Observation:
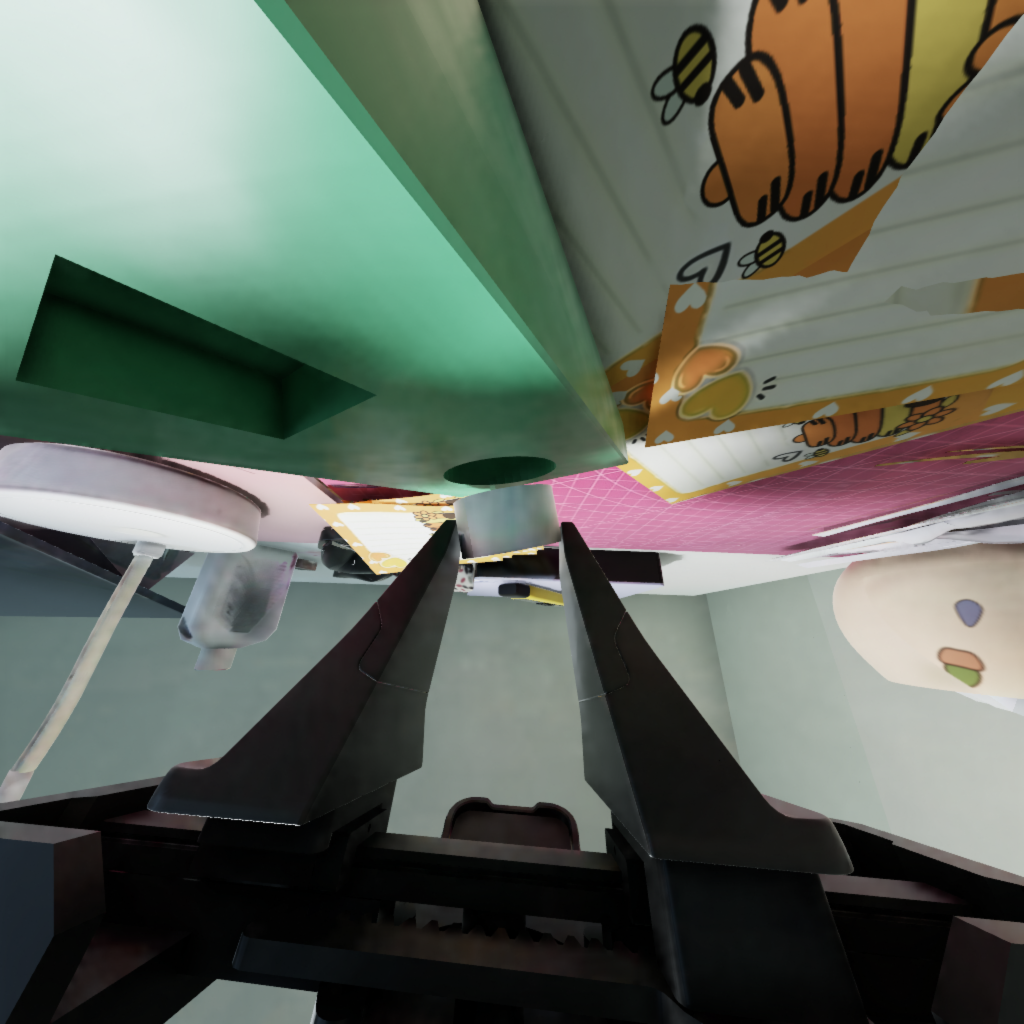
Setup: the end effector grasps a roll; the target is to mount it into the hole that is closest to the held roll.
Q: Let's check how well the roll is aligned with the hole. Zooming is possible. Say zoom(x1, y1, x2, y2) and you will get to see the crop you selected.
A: zoom(420, 400, 630, 610)
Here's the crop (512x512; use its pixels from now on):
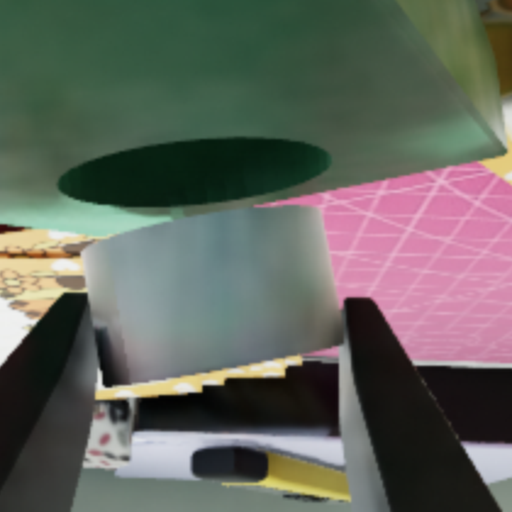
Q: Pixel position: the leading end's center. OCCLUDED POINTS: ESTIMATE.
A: [202, 234]
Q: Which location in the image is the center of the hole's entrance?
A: [195, 178]
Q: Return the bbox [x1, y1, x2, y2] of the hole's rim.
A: [57, 137, 332, 207]
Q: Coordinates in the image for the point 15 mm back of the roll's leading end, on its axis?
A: [220, 338]
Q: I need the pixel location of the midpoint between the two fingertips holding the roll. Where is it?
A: [232, 304]
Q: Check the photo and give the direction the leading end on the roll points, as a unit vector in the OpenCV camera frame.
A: [-0.18, -0.98, 0.08]
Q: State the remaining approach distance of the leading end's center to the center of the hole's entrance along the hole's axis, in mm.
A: 5.7 mm
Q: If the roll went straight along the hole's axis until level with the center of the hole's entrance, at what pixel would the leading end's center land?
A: [198, 195]
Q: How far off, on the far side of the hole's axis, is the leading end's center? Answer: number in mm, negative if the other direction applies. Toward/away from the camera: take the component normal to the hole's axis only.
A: 10.9
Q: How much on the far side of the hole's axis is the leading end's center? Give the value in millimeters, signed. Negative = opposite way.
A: 10.9
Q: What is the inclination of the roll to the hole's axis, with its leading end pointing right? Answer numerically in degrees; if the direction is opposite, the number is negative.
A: -4.4
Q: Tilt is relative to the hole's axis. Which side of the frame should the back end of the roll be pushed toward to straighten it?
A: Left
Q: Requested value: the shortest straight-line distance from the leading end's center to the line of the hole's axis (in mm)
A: 10.9 mm
